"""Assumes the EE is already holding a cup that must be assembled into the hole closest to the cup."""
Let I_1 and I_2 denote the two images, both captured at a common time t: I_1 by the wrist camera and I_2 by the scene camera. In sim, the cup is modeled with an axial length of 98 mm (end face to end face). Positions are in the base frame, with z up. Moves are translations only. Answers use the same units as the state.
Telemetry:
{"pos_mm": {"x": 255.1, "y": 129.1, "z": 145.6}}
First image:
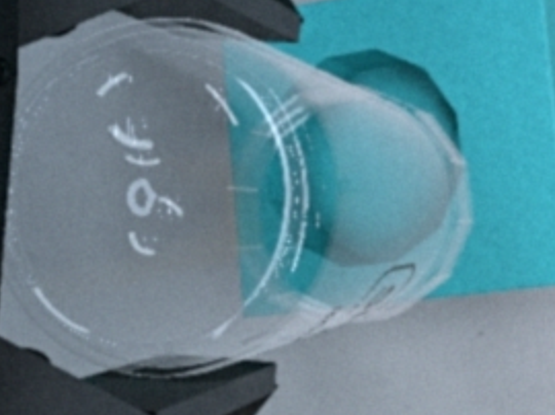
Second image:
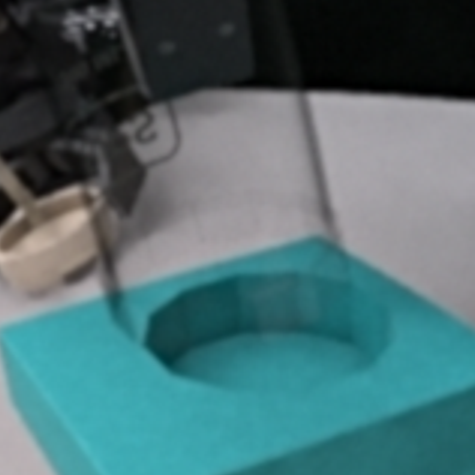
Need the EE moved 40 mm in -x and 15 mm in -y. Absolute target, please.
{"x": 215.1, "y": 114.1, "z": 145.6}
